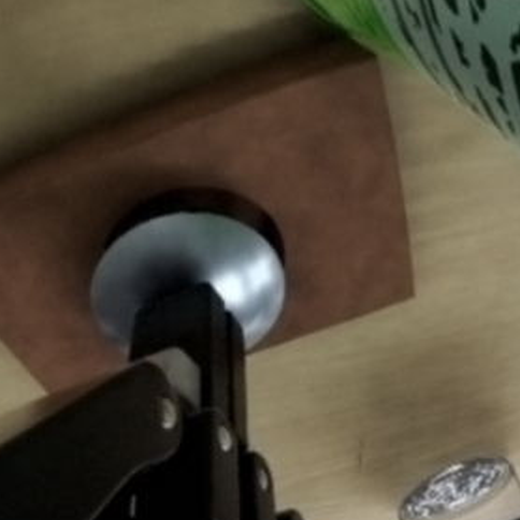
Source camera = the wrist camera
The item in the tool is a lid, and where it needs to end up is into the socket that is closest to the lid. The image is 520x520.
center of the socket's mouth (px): [193, 268]
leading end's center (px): [186, 281]
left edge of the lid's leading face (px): [103, 293]
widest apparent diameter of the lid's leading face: 169 px
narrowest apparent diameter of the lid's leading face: 138 px
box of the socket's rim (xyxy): [100, 186, 285, 335]
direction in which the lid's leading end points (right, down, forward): [-0.07, -0.62, 0.78]
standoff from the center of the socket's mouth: 6.0 mm
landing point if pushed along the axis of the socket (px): [184, 267]
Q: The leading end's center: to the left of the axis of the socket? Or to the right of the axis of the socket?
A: left
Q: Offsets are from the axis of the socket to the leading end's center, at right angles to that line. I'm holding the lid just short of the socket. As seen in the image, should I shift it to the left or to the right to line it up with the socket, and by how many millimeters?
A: To the right, 2.6 mm
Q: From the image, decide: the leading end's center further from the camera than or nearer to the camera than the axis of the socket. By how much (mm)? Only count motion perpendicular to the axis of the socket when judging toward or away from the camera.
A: nearer, 0.8 mm
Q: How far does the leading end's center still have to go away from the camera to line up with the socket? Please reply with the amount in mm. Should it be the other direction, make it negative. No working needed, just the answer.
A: 0.8
